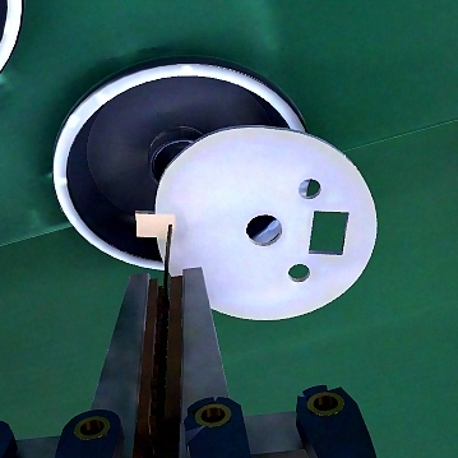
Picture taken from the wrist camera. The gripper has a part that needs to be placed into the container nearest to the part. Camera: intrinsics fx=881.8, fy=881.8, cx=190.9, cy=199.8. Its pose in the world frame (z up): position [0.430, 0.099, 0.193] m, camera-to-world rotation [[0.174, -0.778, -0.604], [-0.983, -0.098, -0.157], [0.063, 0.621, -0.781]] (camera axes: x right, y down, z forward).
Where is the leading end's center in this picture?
(255, 228)
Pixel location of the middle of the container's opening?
(183, 176)
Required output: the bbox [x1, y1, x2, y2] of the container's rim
[67, 76, 297, 261]
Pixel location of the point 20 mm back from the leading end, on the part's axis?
(262, 272)
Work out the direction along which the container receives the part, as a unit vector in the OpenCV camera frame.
[-0.06, -0.62, 0.78]
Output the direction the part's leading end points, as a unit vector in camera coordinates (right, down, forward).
[-0.02, -0.47, 0.88]
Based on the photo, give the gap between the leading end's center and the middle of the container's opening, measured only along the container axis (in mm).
15.7
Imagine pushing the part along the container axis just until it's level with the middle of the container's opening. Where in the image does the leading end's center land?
(248, 189)
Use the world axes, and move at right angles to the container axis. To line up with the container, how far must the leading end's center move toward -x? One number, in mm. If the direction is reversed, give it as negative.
-2.1
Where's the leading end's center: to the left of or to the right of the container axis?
Right
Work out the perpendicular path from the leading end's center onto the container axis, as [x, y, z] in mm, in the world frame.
[2.1, 17.4, 0.0]
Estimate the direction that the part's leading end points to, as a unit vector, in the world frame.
[-0.17, -0.08, -0.98]
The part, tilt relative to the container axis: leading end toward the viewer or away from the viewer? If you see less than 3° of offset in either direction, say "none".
Away
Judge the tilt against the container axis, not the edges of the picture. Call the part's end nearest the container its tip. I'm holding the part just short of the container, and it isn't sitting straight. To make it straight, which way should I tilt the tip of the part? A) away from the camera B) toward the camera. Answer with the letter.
B
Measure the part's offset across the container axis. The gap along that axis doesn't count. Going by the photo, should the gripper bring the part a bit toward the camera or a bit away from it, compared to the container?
A bit toward the camera, 7.2 mm.
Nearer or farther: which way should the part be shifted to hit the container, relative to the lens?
Nearer
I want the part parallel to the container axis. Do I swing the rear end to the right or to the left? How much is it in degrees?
1° right
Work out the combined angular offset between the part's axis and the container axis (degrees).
11
